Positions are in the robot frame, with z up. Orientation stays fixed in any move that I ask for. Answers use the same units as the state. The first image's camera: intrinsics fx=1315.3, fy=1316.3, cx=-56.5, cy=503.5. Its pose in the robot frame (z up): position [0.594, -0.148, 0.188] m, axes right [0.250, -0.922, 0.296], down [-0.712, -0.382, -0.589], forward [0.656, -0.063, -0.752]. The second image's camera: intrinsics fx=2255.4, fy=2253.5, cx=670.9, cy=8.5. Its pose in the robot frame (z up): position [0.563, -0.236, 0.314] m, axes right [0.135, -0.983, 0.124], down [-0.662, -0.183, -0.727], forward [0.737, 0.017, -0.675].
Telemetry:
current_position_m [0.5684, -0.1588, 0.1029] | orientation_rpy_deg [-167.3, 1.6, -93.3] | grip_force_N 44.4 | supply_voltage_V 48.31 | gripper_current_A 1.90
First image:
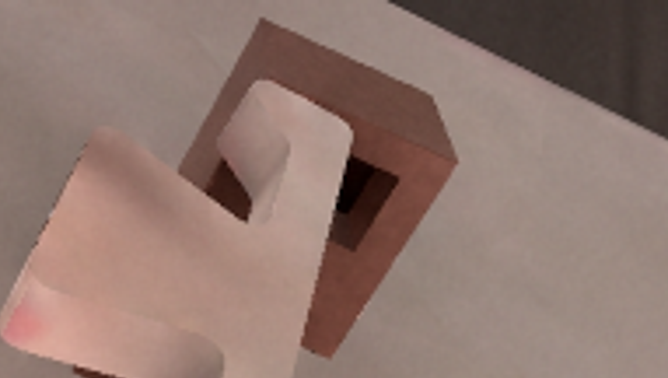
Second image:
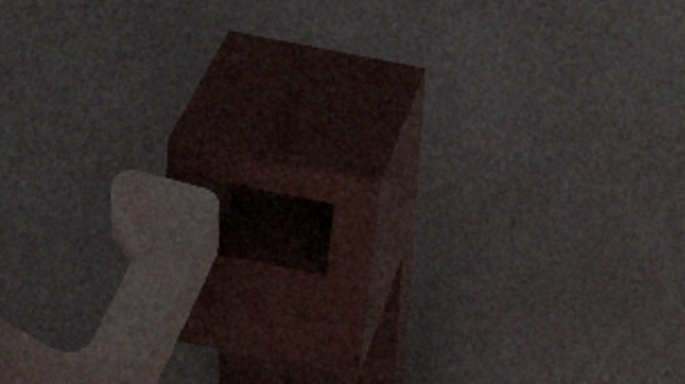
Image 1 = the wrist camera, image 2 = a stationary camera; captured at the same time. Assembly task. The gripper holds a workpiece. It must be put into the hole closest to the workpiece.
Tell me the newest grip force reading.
44.4 N

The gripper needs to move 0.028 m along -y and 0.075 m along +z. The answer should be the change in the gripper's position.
[0.0000, -0.0280, 0.0750]

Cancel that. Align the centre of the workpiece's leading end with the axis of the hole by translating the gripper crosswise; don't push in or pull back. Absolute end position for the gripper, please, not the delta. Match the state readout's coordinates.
[0.5666, -0.1685, 0.0952]
